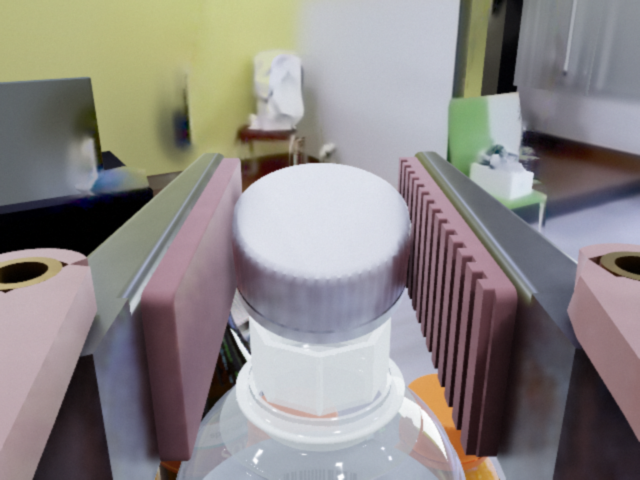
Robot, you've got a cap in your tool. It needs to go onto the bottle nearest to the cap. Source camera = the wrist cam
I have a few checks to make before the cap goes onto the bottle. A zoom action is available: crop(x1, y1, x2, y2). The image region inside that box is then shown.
crop(100, 150, 410, 460)
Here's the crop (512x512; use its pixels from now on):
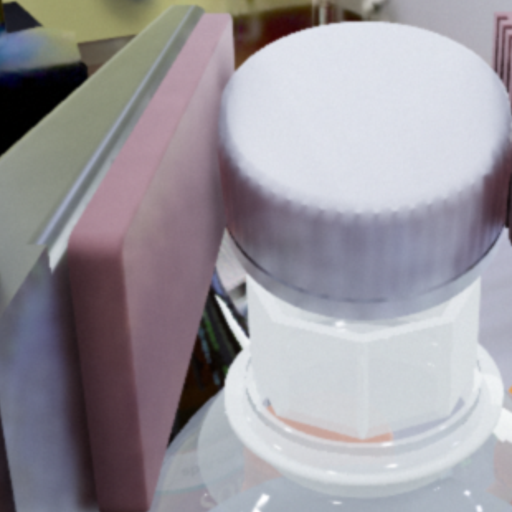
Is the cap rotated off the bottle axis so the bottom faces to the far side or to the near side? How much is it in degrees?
Far side, 20.2°
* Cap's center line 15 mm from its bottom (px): (365, 103)
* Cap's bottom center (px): (364, 208)
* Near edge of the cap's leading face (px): (365, 320)
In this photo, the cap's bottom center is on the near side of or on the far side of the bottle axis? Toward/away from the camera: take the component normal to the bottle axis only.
Far side
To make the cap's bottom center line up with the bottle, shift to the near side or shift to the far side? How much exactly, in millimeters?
Near side, 4 mm
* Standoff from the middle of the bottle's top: 6 mm
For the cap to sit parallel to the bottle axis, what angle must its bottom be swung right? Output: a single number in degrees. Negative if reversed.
+0.2
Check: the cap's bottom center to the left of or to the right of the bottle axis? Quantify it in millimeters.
0 mm
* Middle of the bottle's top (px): (363, 276)
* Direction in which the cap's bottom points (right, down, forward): [0.00, 0.73, 0.68]
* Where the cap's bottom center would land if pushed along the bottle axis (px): (365, 257)
